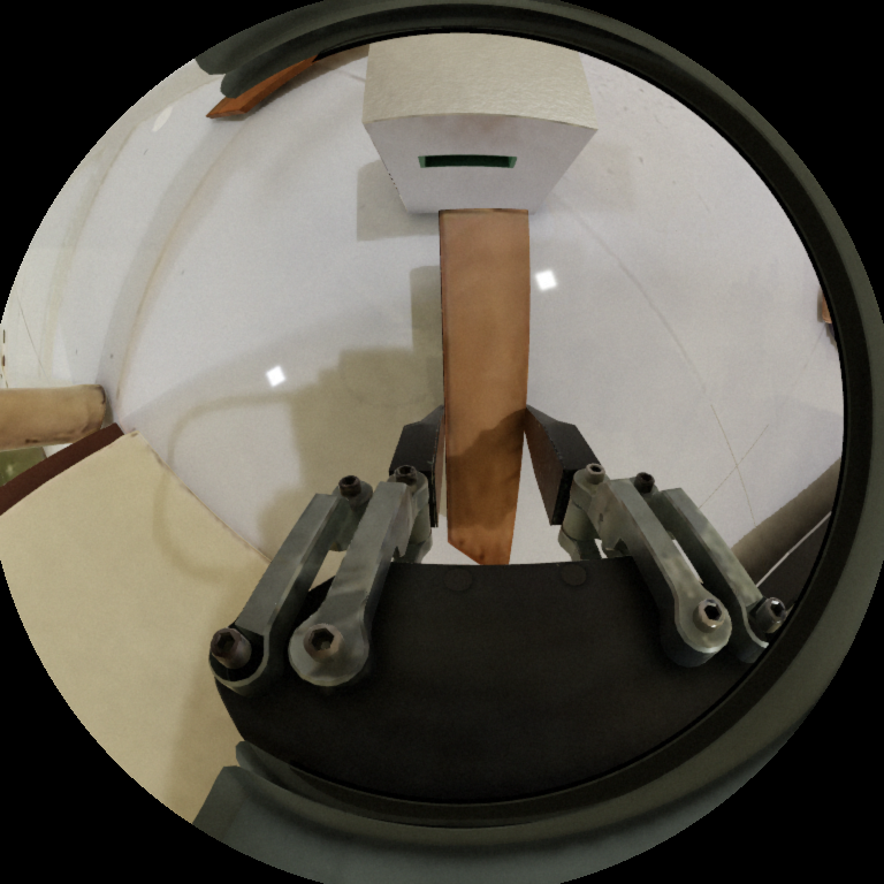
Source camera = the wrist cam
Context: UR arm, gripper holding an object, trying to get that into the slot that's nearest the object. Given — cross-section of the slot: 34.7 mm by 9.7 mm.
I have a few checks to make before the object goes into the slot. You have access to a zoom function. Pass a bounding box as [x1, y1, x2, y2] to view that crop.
[220, 0, 750, 530]
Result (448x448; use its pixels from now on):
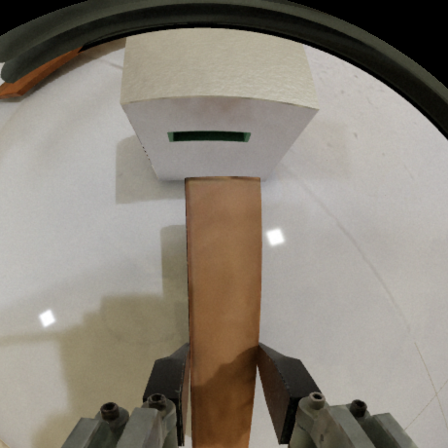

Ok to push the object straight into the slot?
Not yet. Tilt the object's rear end 3 degrees nearer to the camera, pivoting on its leading end. Shift the object 0.52 cm to the left. Then push it straight in.

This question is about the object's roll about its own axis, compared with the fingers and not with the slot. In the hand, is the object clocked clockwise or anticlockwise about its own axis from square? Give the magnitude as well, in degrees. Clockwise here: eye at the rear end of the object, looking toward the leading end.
Clockwise, 2 degrees

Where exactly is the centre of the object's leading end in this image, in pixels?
(222, 177)

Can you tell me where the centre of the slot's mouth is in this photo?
(209, 135)

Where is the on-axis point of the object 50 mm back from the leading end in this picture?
(224, 280)

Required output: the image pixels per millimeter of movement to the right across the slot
2.1

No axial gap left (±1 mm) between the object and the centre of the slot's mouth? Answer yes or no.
No

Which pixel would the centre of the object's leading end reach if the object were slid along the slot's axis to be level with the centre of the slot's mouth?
(220, 135)

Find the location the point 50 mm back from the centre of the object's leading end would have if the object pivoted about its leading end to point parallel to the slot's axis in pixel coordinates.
(224, 281)

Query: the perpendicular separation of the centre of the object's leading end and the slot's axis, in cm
0.52 cm
